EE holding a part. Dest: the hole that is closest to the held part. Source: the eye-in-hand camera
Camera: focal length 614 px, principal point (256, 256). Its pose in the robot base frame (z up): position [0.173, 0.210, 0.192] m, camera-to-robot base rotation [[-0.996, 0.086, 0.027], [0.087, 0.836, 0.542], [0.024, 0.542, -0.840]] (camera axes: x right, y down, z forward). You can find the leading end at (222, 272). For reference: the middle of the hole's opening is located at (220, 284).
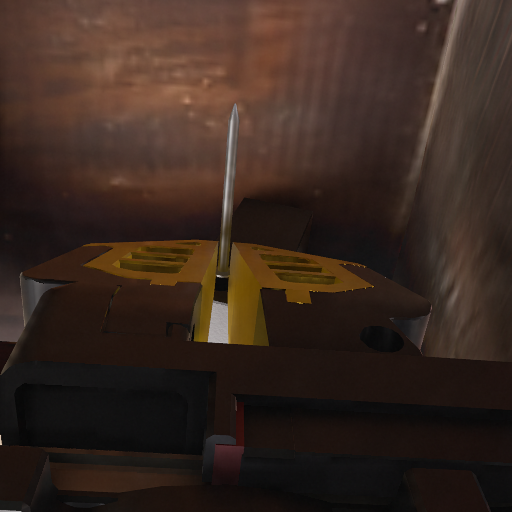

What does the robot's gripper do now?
Tilt the part's rear end 6 degrees towards the camera, pivoting on its leading end. Shift the part 0.56 cm away from the camera. Then slide it straight in.
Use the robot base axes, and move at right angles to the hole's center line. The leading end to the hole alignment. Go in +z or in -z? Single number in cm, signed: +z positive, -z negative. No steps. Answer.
-0.56
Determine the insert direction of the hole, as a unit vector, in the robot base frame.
[0.17, 0.99, 0.00]
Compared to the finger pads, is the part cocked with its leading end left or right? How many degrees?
1 degree right
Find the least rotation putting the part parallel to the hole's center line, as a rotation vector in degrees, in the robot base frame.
[-6, 1, 0]
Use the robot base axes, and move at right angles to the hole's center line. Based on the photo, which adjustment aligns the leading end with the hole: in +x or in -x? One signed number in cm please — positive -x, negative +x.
-0.04
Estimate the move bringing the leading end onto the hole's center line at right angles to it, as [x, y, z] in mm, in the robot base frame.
[0.4, -0.1, -5.6]
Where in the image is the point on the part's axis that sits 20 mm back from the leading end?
(228, 197)
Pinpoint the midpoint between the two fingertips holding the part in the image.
(222, 265)
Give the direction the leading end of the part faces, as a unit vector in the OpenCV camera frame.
[-0.09, 0.89, 0.45]
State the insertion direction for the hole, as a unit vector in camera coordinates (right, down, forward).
[-0.09, 0.84, 0.54]
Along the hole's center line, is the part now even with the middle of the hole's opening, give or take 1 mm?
no
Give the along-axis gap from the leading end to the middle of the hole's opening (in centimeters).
0.75
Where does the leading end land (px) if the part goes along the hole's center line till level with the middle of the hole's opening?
(221, 297)
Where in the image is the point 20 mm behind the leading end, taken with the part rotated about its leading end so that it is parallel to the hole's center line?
(227, 201)
